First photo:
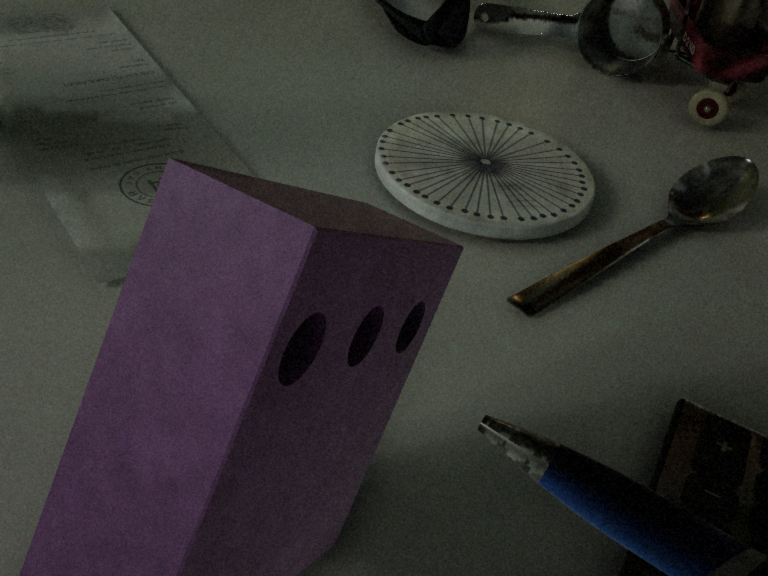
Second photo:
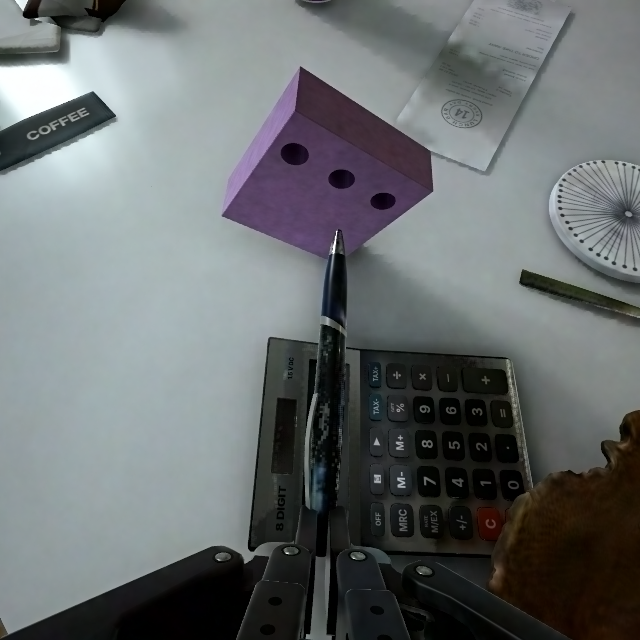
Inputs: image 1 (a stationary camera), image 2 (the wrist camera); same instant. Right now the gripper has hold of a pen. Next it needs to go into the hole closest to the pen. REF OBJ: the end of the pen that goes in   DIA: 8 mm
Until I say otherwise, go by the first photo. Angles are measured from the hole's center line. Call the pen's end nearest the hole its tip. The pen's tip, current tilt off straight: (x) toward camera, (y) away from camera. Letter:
x

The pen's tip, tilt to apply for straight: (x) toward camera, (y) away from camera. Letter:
y

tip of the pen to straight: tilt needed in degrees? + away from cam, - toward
+4°

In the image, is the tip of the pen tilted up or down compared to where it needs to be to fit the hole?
up

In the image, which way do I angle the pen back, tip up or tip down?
Tip down

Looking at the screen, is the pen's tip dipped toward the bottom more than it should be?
No

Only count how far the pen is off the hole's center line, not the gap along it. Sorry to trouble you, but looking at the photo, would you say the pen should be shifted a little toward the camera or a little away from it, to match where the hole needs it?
toward

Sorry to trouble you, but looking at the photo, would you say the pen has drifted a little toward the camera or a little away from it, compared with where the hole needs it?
away

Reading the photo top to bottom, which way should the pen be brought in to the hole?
Toward the top
